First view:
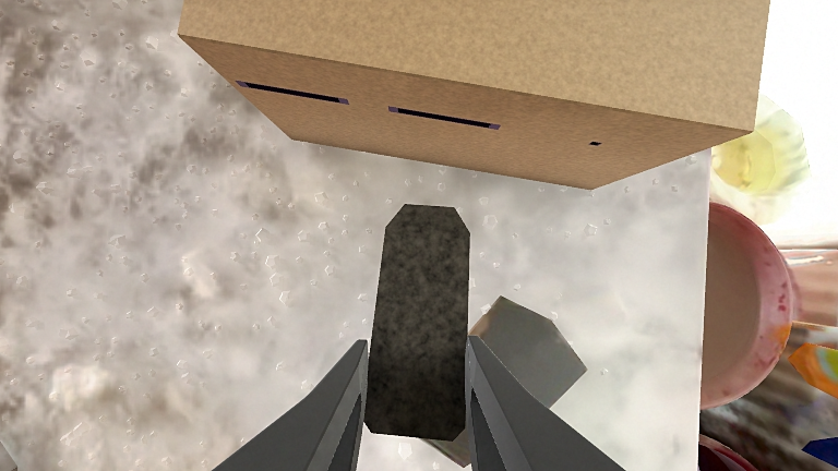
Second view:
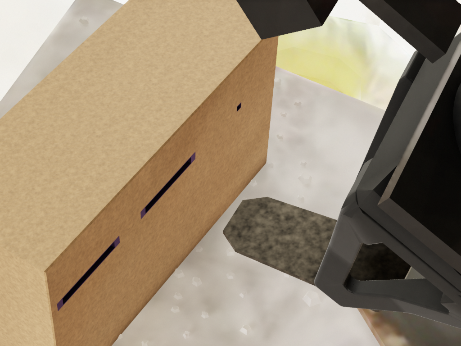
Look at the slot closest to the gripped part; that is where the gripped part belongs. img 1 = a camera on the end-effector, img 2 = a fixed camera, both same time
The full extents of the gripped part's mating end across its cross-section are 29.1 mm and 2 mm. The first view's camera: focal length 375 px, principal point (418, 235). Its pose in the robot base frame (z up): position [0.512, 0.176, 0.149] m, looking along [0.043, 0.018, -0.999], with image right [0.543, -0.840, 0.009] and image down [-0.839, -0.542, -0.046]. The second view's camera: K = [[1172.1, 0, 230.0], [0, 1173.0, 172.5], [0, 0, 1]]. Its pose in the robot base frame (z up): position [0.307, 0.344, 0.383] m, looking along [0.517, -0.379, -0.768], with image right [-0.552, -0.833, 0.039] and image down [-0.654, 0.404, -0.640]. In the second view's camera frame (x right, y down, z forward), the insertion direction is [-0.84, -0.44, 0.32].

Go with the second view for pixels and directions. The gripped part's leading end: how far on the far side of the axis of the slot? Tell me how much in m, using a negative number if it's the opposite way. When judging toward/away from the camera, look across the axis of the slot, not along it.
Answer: -0.001

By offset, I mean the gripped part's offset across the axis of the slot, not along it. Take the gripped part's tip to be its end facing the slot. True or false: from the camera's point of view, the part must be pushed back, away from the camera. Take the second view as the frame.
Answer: True

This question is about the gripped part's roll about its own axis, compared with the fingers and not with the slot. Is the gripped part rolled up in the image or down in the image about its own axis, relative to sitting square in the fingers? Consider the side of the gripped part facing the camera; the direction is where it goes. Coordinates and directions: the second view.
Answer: Down

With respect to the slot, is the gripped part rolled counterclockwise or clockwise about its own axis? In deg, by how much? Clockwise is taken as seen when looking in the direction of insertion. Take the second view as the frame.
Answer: Counterclockwise, 4°

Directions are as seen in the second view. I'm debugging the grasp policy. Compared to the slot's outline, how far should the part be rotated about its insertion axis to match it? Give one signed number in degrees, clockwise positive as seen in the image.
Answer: 4°

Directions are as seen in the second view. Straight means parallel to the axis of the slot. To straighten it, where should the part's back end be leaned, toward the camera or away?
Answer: It should be leaned away from the camera.

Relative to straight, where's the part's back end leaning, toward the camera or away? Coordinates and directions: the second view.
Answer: It's leaning toward the camera.

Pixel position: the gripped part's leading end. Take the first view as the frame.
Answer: (429, 206)

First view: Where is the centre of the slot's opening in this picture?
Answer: (444, 118)

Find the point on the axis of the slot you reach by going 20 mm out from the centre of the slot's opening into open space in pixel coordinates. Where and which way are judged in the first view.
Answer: (434, 177)

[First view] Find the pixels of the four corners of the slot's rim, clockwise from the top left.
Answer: (397, 108), (491, 123), (489, 127), (398, 112)

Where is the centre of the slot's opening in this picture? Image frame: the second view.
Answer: (168, 184)

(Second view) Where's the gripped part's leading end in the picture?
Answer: (233, 216)

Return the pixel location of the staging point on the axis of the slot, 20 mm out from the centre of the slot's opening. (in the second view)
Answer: (211, 207)

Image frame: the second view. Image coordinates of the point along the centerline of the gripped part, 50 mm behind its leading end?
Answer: (352, 262)

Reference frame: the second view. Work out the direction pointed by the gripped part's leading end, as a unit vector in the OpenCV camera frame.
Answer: [-0.88, -0.32, 0.35]

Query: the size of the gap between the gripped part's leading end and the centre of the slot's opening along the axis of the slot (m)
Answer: 0.030 m

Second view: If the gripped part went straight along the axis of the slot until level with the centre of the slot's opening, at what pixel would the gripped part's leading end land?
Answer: (168, 182)

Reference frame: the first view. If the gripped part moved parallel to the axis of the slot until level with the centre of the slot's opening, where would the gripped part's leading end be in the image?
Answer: (444, 116)

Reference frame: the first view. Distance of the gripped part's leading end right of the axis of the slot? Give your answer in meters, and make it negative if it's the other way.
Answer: 0.000
